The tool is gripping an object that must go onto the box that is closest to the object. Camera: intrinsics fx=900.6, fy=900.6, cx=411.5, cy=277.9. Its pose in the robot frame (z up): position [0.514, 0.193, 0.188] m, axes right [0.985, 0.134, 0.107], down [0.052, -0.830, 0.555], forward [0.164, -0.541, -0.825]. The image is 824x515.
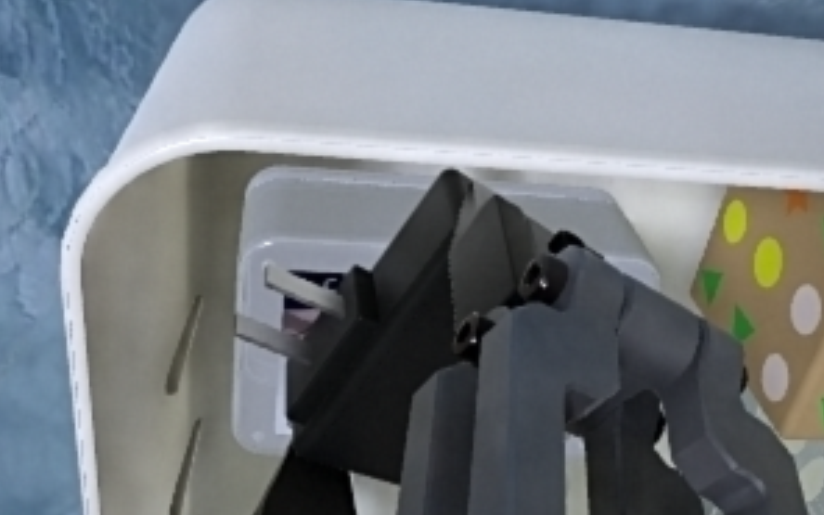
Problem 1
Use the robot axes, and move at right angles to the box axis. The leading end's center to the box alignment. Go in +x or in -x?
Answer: +x
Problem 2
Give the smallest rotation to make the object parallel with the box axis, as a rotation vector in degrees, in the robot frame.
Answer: [0, -1, 0]
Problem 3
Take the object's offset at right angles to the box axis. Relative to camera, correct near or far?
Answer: Far
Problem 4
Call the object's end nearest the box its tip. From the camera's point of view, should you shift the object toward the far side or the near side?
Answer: The far side
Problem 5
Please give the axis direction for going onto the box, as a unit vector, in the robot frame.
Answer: [0.00, 0.00, -1.00]
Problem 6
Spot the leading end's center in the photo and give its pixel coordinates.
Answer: (427, 307)
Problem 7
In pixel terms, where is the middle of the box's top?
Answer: (442, 364)
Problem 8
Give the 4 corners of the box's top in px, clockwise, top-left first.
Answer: (238, 236), (673, 262), (603, 465), (231, 457)
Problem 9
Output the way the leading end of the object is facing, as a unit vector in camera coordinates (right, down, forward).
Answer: [-0.12, -0.56, 0.82]
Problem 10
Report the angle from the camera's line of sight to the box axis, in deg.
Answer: 40
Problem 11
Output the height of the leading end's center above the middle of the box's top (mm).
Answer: 2.3
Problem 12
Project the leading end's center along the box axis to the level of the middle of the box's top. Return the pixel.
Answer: (425, 301)
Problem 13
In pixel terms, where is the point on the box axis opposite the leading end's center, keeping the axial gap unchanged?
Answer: (443, 371)
